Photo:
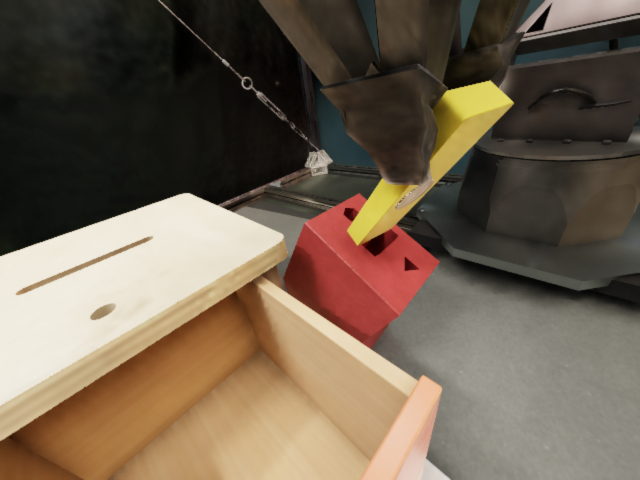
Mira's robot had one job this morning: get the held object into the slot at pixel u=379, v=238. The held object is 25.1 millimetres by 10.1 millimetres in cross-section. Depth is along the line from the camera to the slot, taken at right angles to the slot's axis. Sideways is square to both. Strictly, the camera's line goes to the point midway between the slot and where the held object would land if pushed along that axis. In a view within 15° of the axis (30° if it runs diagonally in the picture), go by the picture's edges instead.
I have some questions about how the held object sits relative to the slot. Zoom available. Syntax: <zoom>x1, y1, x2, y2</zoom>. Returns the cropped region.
<zoom>250, 40, 520, 310</zoom>
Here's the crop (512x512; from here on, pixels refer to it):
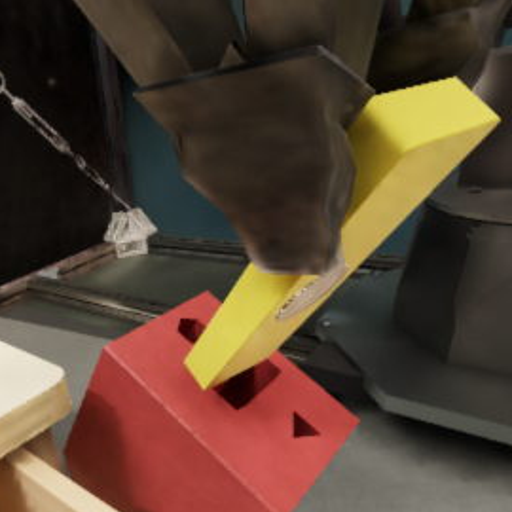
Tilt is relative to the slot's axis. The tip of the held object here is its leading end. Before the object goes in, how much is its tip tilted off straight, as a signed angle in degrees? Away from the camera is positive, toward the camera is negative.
+12.8°
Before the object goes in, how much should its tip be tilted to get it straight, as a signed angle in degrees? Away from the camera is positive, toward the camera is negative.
-12.8°
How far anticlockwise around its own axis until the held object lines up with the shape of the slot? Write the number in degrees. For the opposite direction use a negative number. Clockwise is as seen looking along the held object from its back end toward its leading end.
10.3
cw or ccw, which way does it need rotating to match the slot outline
ccw
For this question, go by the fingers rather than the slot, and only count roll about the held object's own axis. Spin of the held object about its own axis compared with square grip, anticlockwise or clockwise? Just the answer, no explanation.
clockwise
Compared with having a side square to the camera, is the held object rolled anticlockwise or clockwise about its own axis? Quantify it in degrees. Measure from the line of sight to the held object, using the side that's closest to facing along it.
clockwise, 18.9 degrees
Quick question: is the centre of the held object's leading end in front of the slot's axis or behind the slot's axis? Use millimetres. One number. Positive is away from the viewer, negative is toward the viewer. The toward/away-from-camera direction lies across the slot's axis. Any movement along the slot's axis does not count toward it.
-10.3
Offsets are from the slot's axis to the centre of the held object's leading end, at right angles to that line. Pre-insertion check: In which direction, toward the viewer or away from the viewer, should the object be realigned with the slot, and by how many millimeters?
Away from the viewer, 10.3 mm
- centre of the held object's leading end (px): (226, 361)
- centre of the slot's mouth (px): (246, 377)
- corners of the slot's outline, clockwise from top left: (205, 382), (253, 346), (283, 372), (238, 412)
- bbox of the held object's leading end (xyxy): [181, 331, 268, 393]
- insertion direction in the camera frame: [-0.30, 0.61, 0.73]
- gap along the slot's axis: 9.1 mm
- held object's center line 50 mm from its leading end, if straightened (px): (337, 202)
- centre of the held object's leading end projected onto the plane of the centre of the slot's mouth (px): (212, 380)
